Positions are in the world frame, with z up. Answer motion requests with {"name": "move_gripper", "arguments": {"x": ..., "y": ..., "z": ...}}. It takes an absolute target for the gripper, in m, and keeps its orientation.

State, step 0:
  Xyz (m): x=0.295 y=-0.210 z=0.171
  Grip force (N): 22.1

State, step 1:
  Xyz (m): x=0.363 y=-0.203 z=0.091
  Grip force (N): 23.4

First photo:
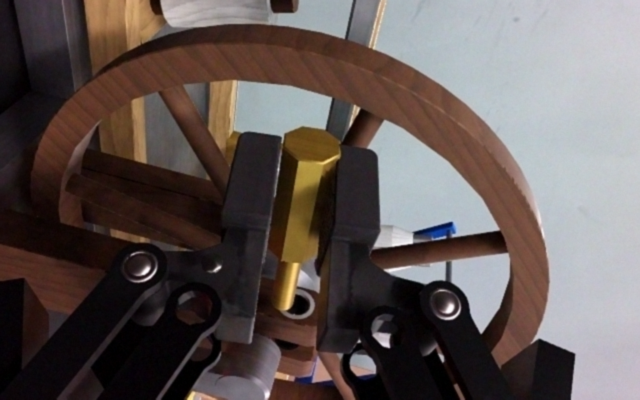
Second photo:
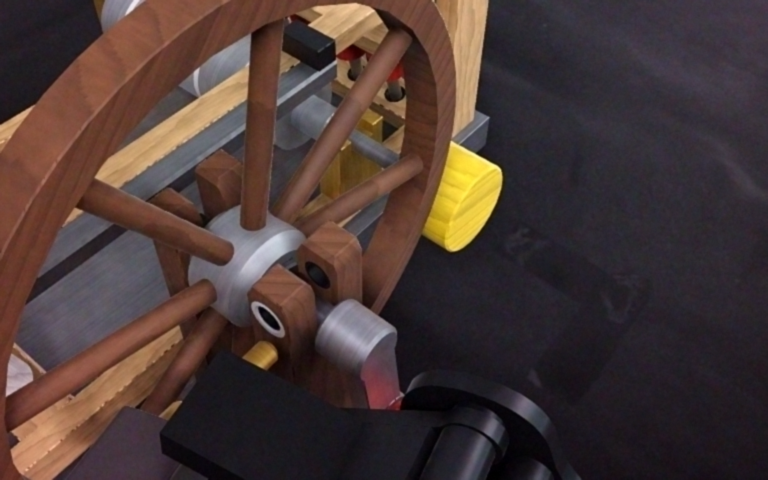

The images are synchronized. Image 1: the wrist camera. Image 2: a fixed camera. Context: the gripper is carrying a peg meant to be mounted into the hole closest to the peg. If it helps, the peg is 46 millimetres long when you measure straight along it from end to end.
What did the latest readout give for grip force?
23.4 N

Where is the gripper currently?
x=0.363 y=-0.203 z=0.091

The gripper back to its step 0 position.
{"name": "move_gripper", "arguments": {"x": 0.295, "y": -0.210, "z": 0.171}}
